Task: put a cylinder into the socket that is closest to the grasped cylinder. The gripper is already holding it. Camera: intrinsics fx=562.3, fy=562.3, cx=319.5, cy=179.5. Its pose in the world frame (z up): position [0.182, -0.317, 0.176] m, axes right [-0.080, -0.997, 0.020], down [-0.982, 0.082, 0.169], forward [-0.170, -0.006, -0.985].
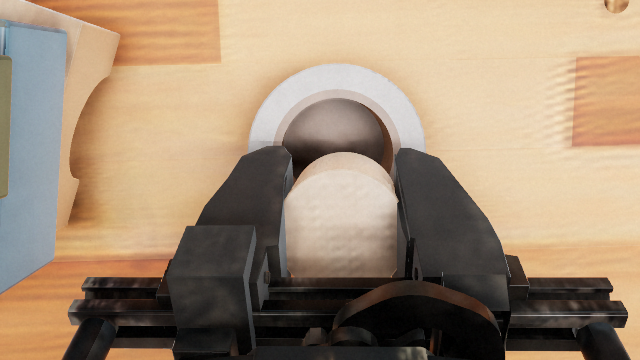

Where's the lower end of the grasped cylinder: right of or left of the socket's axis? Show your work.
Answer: Leading end at x=344, y=204, socket at x=337, y=154
Gap along the axis ≈ 3.3 mm
Pushed straight in, it lands at x=343, y=202
Its miss has a component of 6.8 px right
Scale that way ≈ 3.71 px/mm
Offset = 6.8 / 3.71 = 1.8 mm
Final answer: Right

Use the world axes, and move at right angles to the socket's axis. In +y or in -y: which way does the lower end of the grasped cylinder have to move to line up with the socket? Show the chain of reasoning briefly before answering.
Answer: Move right ≈ -1.8 mm, along [-0.08, -1.00, 0.00]
Move down in the image ≈ -12.9 mm, along [-1.00, 0.08, 0.00]
y: -1.8 × -1.0 + -12.9 × 0.08 = 0.8 mm
Final answer: +y

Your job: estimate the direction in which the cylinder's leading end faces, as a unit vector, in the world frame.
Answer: [-0.02, -0.09, -1.00]

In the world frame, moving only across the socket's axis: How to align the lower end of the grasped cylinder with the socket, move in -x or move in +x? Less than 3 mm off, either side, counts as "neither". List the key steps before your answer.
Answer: Move right ≈ -1.8 mm, along [-0.08, -1.00, 0.00]
Move down in the image ≈ -12.9 mm, along [-1.00, 0.08, 0.00]
x: -1.8 × -0.08 + -12.9 × -1.0 = 13.0 mm
Final answer: +x

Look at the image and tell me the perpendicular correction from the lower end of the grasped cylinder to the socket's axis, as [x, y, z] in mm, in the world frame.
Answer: [13.0, 0.8, 0.0]

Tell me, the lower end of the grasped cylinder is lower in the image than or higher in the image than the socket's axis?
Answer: Lower

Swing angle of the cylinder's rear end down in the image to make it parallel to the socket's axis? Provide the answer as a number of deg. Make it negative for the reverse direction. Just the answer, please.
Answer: 1

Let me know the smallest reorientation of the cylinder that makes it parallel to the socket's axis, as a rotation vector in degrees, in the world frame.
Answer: [5, -1, 0]

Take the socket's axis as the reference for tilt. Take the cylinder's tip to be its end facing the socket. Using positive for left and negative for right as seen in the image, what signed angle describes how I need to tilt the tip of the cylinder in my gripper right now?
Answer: 5°

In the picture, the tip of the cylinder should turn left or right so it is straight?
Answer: left

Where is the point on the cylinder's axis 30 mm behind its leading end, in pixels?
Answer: x=340, y=232

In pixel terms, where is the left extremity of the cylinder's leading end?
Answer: x=291, y=203

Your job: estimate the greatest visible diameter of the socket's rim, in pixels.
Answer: 112 px

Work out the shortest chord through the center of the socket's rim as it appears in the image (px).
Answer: 111 px

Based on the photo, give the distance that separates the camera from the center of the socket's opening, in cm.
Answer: 15.1 cm

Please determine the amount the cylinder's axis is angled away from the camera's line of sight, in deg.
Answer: 12°

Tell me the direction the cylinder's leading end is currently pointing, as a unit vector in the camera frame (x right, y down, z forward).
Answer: [0.07, -0.16, 0.99]

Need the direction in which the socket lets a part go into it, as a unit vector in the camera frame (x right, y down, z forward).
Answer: [-0.02, -0.17, 0.99]

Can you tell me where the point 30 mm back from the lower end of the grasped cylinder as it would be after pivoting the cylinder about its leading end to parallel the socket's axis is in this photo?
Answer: x=353, y=234

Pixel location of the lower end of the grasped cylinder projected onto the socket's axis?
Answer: x=337, y=156

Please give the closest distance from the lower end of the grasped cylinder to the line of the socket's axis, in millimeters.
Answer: 13.0 mm
